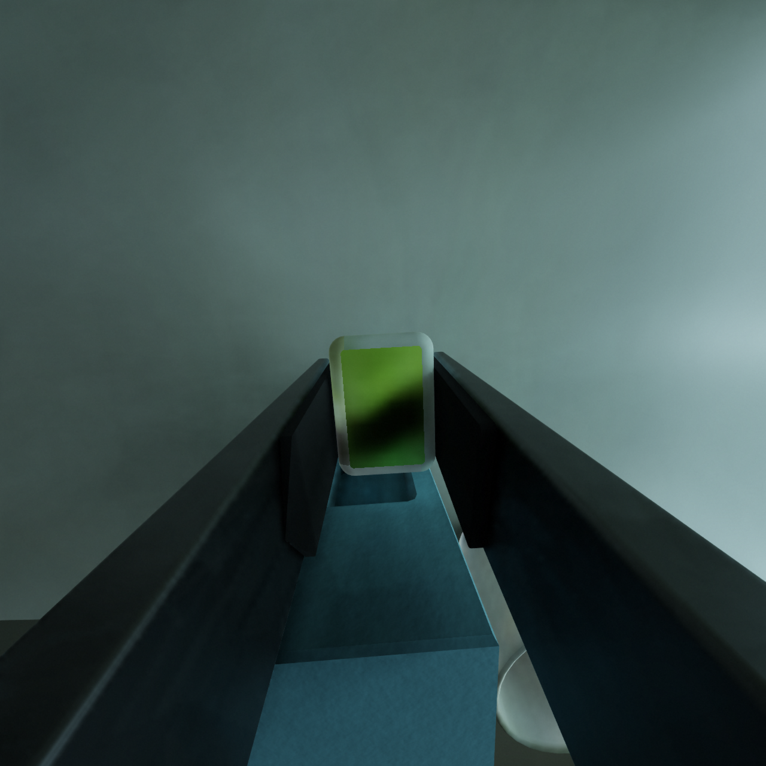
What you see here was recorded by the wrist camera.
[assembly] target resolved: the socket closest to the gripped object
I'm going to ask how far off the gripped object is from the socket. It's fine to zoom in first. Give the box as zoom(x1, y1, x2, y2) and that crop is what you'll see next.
zoom(250, 280, 540, 570)
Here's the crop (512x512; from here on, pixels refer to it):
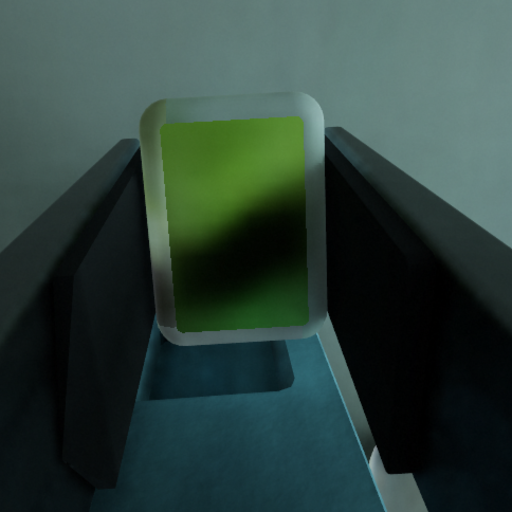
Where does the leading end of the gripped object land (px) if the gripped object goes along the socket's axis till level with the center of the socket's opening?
(241, 319)
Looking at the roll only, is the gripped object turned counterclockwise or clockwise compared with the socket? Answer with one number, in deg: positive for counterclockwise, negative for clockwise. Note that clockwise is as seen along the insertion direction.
0
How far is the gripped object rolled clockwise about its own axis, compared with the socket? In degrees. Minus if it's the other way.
0
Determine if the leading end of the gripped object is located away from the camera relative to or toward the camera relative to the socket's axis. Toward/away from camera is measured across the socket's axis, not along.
toward
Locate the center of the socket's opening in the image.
(206, 311)
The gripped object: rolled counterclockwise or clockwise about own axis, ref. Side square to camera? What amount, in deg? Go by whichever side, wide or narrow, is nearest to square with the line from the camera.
0 degrees
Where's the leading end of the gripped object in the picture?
(239, 281)
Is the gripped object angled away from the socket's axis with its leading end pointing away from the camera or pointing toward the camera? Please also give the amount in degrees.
toward, 1 degree
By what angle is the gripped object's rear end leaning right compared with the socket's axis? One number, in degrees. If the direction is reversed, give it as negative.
0
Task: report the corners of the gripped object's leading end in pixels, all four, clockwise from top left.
(190, 245), (282, 240), (322, 343), (165, 352)
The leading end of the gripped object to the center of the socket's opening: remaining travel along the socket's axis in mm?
9.8 mm
